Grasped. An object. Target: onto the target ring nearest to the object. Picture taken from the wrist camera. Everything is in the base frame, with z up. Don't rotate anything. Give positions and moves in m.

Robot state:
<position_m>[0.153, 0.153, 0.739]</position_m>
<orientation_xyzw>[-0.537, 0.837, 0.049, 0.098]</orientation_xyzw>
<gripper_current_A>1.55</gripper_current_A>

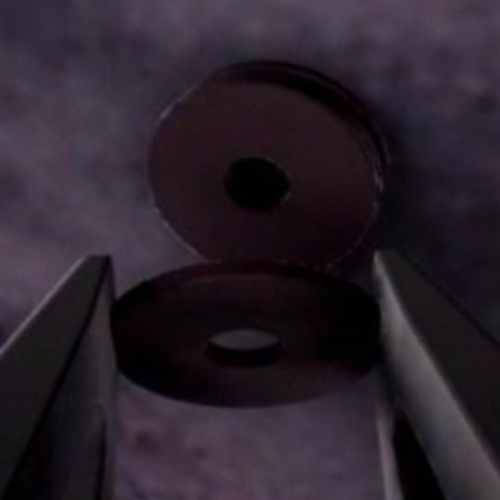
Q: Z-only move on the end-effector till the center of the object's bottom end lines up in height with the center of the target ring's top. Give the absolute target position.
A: [0.153, 0.153, 0.715]
